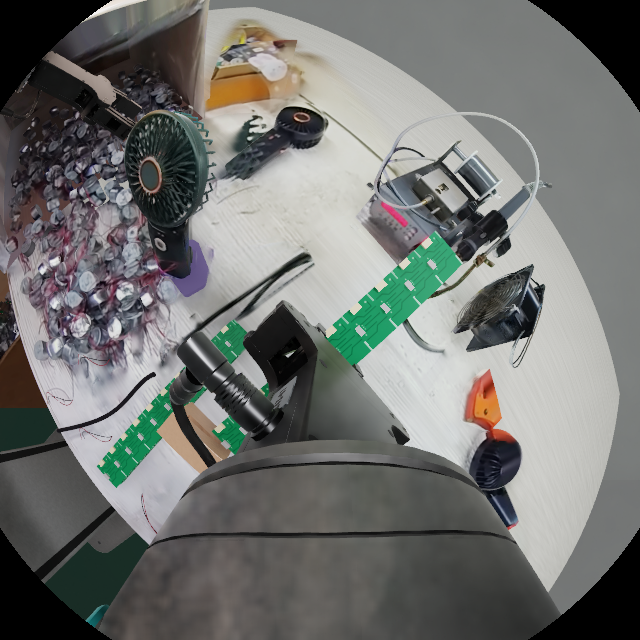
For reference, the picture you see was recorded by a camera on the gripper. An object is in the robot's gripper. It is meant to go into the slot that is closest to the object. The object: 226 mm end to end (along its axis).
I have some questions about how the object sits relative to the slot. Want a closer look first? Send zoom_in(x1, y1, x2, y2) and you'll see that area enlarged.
zoom_in(140, 370, 280, 510)
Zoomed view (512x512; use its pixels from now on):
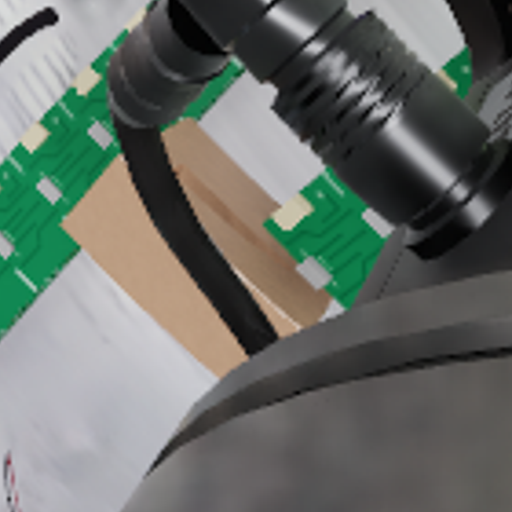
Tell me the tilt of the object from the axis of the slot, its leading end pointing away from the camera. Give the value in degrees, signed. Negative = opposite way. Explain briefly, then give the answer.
Leading end at (309, 276)
10 mm back along its center line: (337, 254)
If it were straight, that would be at (337, 247)
The difference has a component of 3.9 px toward the camera
At about 1.8 px/mm, that's 3.9 / 1.8 = 2.2 mm
Its rear end leans asin(2.2 / 10) = 13° that way, so its leading end points away from the camera
Final answer: +13
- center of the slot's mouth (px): (232, 221)
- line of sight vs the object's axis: 52 deg
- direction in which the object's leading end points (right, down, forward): [-0.74, 0.67, 0.08]
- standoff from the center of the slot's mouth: 3.2 mm
